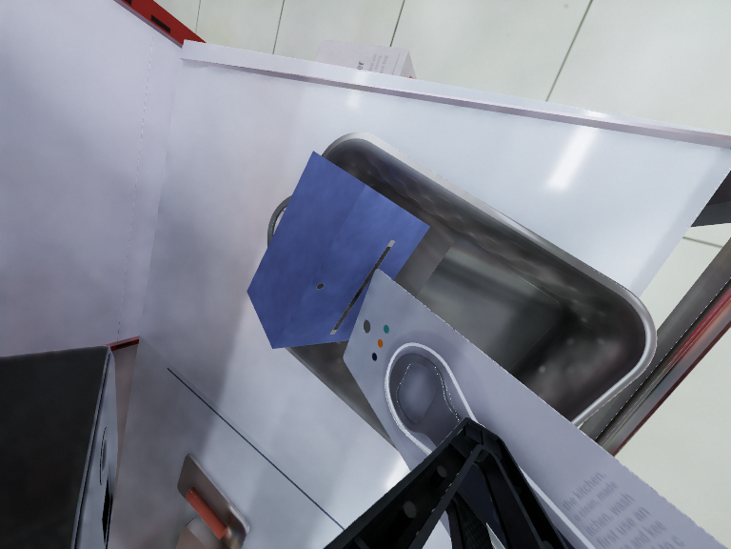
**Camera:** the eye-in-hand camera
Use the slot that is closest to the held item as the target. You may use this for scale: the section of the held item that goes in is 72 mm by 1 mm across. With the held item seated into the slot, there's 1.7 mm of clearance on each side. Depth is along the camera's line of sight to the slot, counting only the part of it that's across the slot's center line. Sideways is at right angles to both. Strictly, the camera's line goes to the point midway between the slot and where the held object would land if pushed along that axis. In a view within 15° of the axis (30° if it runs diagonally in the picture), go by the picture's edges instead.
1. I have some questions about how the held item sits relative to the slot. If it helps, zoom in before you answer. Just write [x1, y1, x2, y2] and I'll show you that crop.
[250, 220, 570, 540]
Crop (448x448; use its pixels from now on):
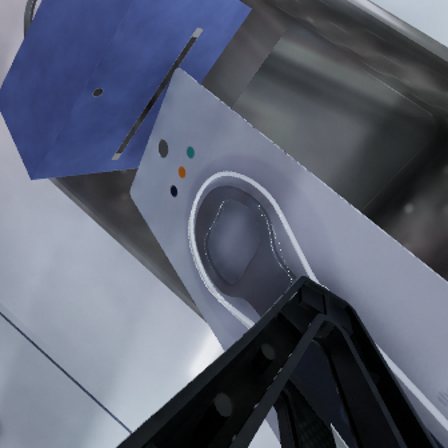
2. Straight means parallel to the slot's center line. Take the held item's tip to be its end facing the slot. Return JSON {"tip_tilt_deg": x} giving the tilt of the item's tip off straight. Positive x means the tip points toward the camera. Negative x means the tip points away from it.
{"tip_tilt_deg": -13}
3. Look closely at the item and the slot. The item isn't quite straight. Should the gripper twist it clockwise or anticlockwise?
clockwise
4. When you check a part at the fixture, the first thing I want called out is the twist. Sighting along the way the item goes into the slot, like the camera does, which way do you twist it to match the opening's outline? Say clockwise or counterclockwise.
clockwise
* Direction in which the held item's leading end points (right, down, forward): [-0.50, -0.45, 0.74]
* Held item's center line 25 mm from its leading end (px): (179, 169)
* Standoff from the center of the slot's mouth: 15.6 mm
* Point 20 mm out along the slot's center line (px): (177, 125)
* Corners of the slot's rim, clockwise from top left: (192, 36), (197, 38), (121, 153), (115, 153)
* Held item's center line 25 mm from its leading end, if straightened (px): (183, 174)
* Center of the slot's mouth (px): (154, 99)
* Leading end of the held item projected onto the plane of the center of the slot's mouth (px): (134, 112)
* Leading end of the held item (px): (151, 134)
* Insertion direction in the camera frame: [-0.57, -0.58, 0.58]
